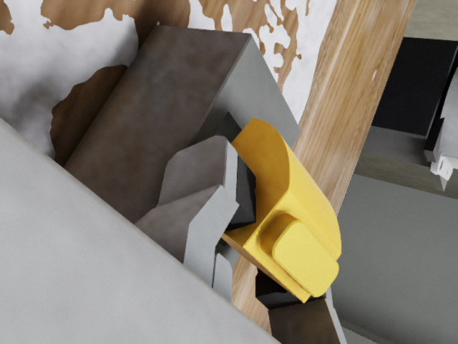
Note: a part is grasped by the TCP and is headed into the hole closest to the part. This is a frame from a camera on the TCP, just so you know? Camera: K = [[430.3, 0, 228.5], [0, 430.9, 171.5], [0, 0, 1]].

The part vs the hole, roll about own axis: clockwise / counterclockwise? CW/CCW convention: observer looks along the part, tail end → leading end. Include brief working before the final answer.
Across its leading end, its midline runs from [213, 230] to [278, 150]
Matched to the hole, that would run from [215, 232] to [276, 148]
So it's rolled about 4° clockwise
So: Clockwise
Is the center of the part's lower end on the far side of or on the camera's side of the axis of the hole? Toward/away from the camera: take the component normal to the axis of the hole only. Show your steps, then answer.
Leading end at [246, 189], hole at [226, 183]
Gap along the axis ≈ 8.9 mm
Pushed straight in, it lands at [223, 182]
Its miss has a component of 3.0 px towards the camera
Scale that way ≈ 1.77 px/mm
Offset = 3.0 / 1.77 = 1.7 mm
So: Camera's side
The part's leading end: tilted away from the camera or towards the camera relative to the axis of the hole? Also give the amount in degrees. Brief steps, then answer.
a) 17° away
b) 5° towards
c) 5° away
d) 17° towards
If it were straight, the part would be seen about 59° from end-on
It's seen about 42° from end-on
Its tail end leans 59 - 42 = 17° towards the camera, so its leading end points away from the camera
So: a
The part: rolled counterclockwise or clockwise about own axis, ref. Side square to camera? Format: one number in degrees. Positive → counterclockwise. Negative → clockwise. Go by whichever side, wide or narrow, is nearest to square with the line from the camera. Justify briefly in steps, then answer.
Across its leading end, its midline runs from [213, 230] to [278, 150]
Square to the camera, that would run from [221, 235] to [271, 144]
So it's rolled about 14° clockwise
So: -14
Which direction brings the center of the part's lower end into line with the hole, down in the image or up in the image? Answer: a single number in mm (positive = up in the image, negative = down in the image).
-0.1
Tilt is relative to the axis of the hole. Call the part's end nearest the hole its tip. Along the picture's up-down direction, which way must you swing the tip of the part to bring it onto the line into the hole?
Downward
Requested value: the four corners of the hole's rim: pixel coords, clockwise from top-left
[228, 110], [266, 163], [224, 247], [174, 208]
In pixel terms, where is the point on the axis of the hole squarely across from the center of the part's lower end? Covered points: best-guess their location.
[249, 191]
